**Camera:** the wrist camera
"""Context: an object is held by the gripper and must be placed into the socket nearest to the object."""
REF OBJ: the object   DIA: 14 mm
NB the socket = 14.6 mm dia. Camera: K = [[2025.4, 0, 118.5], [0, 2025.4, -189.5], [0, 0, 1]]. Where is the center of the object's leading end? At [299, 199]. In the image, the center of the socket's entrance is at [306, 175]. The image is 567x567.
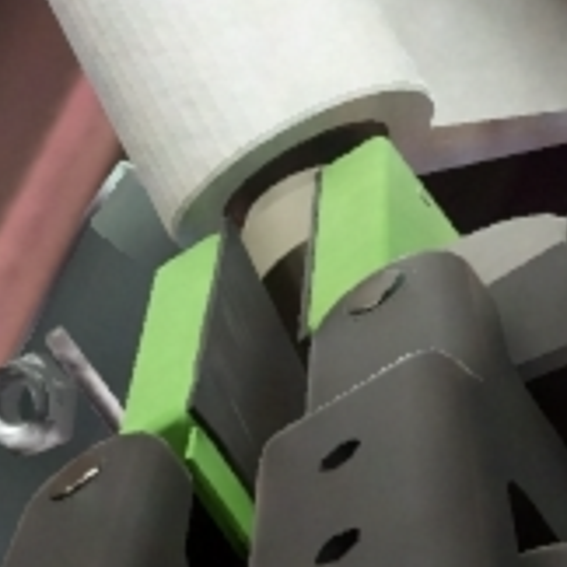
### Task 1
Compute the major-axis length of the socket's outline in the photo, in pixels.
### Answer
163 px
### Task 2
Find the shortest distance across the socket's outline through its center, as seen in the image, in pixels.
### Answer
54 px
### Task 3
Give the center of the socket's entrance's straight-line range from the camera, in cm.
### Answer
18.5 cm
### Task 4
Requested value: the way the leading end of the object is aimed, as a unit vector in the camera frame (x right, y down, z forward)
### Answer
[-0.36, -0.72, 0.59]
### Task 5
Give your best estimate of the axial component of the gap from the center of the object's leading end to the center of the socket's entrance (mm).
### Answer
2 mm
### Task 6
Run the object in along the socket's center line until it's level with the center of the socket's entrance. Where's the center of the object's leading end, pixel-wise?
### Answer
[286, 176]
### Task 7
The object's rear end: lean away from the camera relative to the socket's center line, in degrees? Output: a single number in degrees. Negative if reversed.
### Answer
-6
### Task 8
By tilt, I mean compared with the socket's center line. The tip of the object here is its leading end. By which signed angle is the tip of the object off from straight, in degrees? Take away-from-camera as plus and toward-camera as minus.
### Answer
+6°
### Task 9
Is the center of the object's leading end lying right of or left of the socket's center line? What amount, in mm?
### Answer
Left, 2 mm
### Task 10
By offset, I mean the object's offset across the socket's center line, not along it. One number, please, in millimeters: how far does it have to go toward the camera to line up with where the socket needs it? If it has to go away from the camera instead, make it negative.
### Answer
-2 mm
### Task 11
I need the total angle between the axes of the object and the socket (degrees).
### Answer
6 degrees
